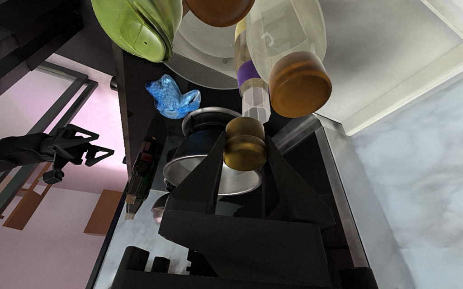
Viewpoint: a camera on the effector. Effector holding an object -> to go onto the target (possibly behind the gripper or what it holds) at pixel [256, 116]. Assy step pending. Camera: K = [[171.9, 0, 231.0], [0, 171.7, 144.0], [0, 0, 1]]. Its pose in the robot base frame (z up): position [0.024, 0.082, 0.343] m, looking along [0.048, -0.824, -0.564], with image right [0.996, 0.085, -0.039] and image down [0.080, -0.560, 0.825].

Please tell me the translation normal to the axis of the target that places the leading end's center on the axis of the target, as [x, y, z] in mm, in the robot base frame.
[12.2, -4.5, 0.0]

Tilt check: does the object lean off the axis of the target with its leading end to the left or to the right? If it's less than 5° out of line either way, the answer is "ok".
ok

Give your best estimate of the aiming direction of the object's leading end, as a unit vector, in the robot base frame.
[0.01, -0.05, -1.00]

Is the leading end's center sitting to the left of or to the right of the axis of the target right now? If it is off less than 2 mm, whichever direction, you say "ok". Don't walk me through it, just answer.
left

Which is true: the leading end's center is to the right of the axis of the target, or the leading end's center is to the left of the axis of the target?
left

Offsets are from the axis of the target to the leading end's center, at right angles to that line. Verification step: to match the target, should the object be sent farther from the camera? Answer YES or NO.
YES

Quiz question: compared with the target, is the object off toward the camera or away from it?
Toward it

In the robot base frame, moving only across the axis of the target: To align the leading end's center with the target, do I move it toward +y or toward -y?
-y

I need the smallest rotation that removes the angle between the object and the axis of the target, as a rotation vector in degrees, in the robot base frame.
[3, 1, 0]

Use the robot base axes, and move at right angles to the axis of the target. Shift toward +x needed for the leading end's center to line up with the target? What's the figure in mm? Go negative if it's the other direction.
12

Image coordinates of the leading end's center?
(244, 130)

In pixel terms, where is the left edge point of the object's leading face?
(225, 130)

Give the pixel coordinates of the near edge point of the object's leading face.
(243, 115)

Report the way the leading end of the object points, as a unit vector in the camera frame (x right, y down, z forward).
[0.05, -0.79, 0.61]

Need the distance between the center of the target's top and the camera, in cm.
17.4 cm

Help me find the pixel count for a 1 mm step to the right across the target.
1.0

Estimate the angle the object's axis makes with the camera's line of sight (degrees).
48°

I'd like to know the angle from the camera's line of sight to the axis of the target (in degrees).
47°

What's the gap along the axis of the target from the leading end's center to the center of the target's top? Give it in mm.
22 mm

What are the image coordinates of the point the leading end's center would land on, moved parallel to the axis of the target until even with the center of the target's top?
(244, 112)

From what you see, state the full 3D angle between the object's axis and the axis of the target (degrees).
3°
